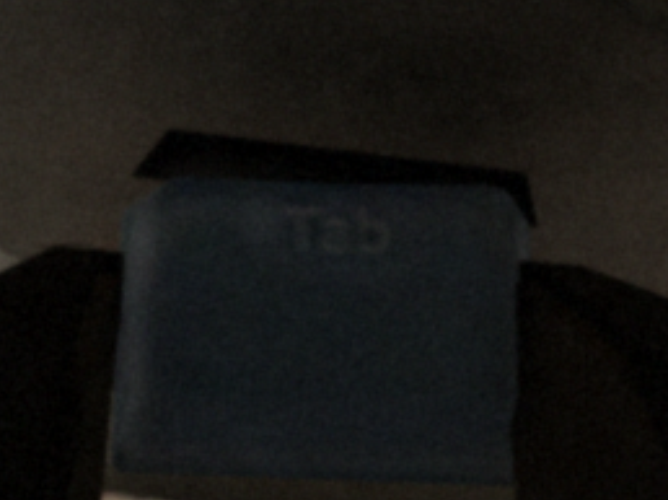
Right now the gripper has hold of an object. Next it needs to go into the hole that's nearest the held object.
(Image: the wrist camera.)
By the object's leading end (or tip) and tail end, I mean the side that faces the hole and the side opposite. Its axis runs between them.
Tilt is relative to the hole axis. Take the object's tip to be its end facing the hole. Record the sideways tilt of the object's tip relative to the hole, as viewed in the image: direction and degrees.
Left, 5.8°
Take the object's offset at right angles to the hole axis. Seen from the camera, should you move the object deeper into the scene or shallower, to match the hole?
Deeper
